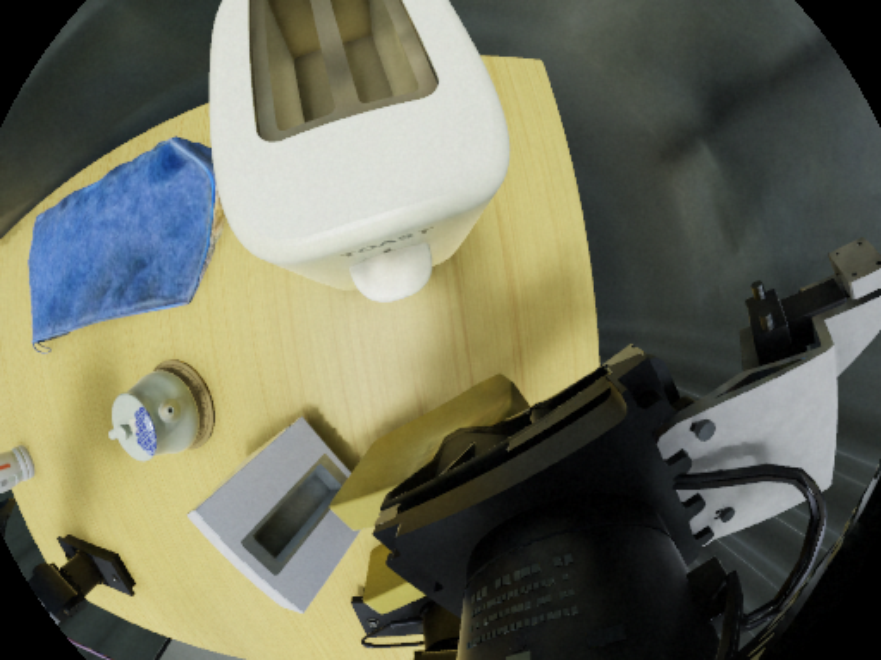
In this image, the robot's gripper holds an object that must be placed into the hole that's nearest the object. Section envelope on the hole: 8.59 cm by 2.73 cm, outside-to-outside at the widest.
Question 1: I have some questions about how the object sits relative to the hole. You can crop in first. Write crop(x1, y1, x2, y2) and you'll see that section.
crop(160, 280, 540, 660)
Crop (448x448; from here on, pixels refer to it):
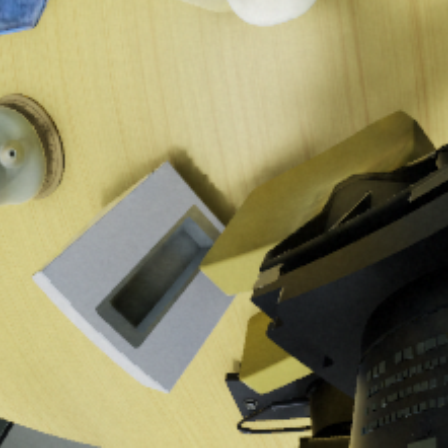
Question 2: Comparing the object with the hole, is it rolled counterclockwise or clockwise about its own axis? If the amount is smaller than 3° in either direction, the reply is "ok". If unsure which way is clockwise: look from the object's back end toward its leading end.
ok
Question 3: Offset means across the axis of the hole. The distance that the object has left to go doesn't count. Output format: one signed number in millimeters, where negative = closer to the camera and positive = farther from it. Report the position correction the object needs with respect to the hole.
-43
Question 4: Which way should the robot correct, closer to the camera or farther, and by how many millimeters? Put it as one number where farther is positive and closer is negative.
-43 mm
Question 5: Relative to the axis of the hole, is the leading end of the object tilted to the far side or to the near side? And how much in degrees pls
near side, 4°
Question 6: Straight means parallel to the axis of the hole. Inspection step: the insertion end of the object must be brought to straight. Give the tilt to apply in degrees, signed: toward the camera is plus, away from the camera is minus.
-4°
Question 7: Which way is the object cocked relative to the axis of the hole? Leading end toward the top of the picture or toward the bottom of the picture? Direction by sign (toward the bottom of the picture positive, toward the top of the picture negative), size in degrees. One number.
1
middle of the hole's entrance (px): (166, 271)
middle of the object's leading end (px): (239, 238)
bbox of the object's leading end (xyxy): [196, 190, 273, 294]
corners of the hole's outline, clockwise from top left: (189, 215), (215, 244), (142, 334), (108, 302)
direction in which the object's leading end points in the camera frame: [-0.76, 0.52, 0.39]
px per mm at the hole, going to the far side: 1.4
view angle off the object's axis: 42°
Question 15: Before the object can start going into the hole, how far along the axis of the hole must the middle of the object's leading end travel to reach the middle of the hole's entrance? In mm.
Hard to tell at this size: probably 23 to 50 mm. A closer look would help.
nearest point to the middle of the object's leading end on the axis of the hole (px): (187, 266)
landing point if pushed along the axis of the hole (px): (215, 247)
